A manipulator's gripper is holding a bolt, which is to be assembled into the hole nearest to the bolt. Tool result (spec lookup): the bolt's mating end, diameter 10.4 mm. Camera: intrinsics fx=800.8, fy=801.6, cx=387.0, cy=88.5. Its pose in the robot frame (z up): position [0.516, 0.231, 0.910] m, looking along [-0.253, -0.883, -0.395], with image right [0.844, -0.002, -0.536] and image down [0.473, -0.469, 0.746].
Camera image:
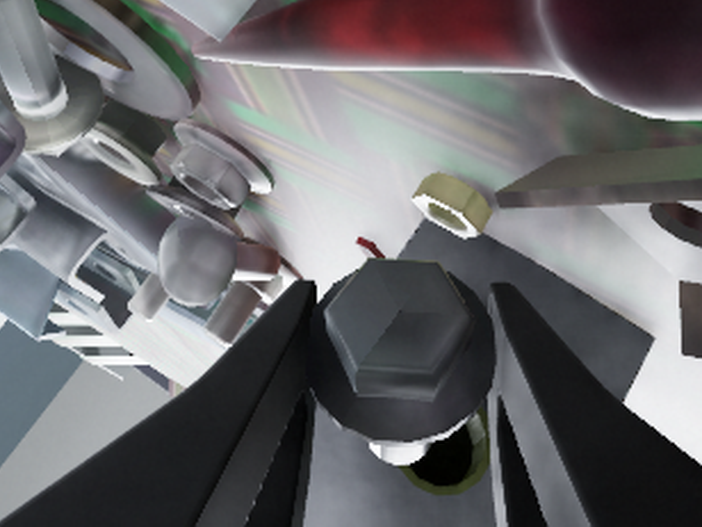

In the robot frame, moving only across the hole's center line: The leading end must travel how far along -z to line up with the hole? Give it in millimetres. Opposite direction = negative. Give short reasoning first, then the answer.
Move right ≈ 7.0 mm, along [0.84, 0.00, -0.54]
Move toward the bottom of the picture ≈ 0.2 mm, along [0.54, 0.00, 0.84]
z: 7.0 × -0.54 + 0.2 × 0.84 = -3.6 mm
Final answer: 3.6
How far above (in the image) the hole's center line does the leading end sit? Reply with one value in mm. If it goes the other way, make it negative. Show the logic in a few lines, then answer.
Leading end at (400, 432), hole at (442, 438)
Gap along the axis ≈ 9.2 mm
Pushed straight in, it lands at (399, 437)
Its miss has a component of 1.2 px toward the top of the picture
Scale that way ≈ 6.71 px/mm
Offset = 1.2 / 6.71 = 0.2 mm
Final answer: 0.2
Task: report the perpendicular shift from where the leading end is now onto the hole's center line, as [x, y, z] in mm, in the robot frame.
[6.0, 0.0, -3.6]
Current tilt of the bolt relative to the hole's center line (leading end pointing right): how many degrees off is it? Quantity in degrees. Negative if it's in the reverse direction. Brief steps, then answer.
Leading end at (400, 432)
30 mm back along its center line: (399, 335)
If it were straight, that would be at (403, 409)
The difference has a component of 3.1 px left
At about 8.17 px/mm, that's 3.1 / 8.17 = 0.4 mm
Its tail end leans asin(0.4 / 30) = 1° that way, so its leading end points right
Final answer: 1
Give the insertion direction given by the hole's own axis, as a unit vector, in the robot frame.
[0.00, -1.00, 0.00]
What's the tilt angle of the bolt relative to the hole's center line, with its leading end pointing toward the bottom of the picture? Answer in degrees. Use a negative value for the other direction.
17
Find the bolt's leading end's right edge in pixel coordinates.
(434, 432)
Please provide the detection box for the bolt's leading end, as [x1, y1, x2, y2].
[366, 399, 434, 467]
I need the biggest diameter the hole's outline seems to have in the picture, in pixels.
93 px
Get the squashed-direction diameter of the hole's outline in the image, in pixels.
84 px
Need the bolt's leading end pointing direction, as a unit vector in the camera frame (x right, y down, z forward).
[0.01, 0.71, 0.71]
